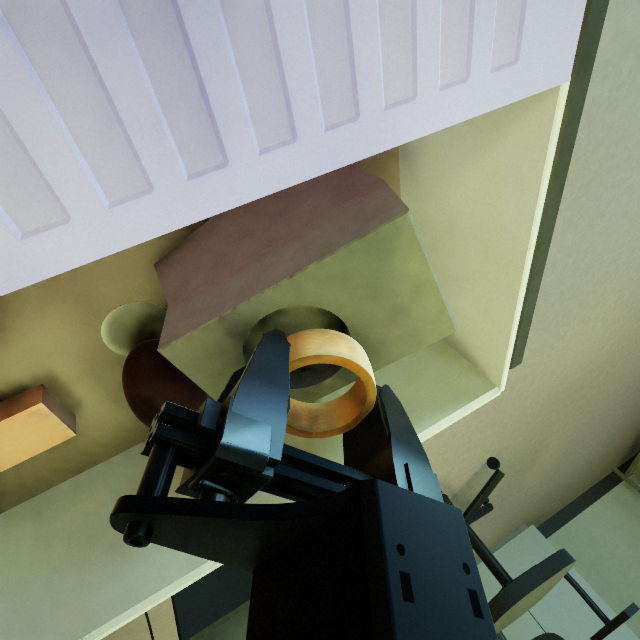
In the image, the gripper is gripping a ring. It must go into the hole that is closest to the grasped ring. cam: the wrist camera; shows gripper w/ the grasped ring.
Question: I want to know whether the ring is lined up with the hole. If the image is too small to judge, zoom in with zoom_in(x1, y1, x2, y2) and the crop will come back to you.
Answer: zoom_in(190, 210, 460, 480)
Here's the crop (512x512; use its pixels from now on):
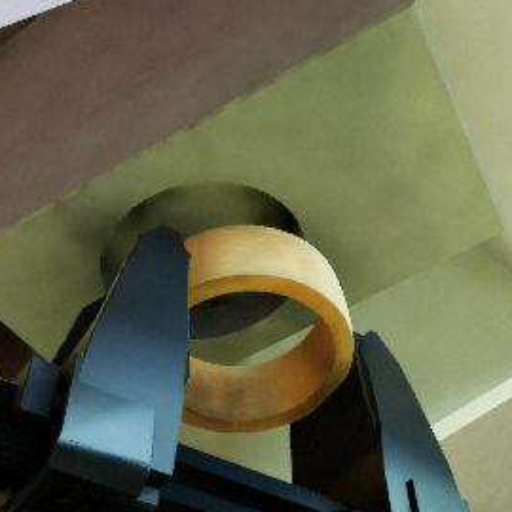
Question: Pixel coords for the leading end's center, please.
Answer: (240, 306)
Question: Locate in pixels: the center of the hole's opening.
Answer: (204, 266)
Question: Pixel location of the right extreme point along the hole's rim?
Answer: (306, 246)
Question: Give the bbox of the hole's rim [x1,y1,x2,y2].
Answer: [99, 181, 305, 338]
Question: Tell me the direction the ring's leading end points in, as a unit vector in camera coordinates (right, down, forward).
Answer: [-0.08, -0.55, 0.83]
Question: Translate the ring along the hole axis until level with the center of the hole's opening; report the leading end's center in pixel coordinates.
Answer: (234, 281)
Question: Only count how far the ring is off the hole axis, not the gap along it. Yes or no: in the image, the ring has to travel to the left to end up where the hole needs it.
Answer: Yes
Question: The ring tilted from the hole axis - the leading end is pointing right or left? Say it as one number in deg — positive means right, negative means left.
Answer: +4
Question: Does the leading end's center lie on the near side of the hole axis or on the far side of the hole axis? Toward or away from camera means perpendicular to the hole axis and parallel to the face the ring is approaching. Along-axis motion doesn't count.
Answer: far side
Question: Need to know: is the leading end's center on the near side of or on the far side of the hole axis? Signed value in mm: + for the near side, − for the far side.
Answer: -6
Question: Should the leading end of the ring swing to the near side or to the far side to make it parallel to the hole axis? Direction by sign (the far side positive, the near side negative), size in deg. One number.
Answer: -4
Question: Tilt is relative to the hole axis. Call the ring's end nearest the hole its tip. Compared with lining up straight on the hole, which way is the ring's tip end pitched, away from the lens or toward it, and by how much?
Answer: Away from the lens, 4°
